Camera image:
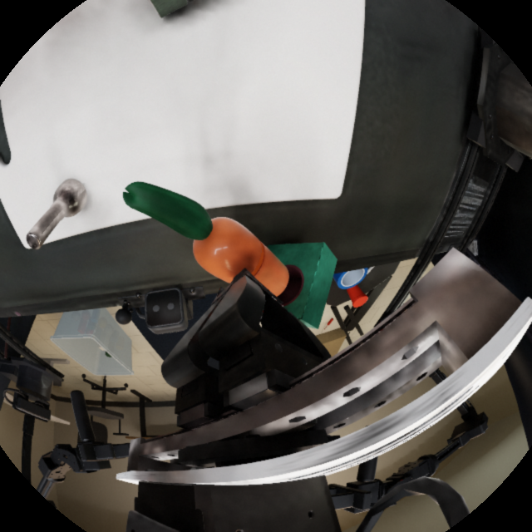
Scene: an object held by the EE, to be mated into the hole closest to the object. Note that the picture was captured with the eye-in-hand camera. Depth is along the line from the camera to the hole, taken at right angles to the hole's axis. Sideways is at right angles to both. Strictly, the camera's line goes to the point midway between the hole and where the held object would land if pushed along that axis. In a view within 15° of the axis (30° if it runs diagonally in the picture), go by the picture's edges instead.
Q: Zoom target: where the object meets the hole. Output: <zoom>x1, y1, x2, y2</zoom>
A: <zoom>120, 190, 320, 390</zoom>
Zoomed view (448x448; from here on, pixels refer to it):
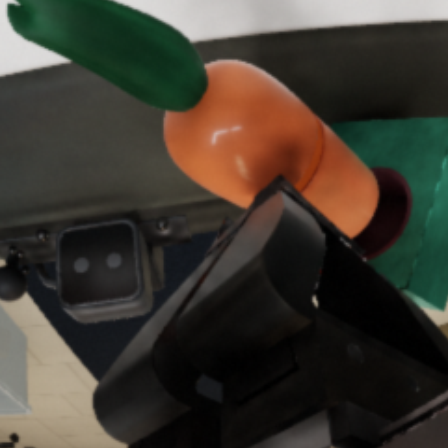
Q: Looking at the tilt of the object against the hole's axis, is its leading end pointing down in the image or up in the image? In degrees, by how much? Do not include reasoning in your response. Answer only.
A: Up, 1 degree
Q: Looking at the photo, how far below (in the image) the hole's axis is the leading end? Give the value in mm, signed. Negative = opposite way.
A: +2.6
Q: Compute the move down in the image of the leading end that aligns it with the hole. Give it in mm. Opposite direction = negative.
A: -2.6
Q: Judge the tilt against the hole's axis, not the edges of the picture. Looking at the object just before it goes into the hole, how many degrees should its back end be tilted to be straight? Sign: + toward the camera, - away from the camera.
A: -5°
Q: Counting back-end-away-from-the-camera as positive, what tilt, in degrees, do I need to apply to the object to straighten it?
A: 5 degrees
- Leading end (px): (339, 202)
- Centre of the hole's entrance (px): (365, 213)
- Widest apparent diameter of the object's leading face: 89 px
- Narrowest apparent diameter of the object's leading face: 68 px
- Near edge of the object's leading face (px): (368, 224)
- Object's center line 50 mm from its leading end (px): (252, 142)
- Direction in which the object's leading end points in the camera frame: [0.56, 0.42, 0.71]
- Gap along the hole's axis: 17.8 mm
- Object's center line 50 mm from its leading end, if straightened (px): (248, 134)
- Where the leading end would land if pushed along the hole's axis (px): (365, 220)
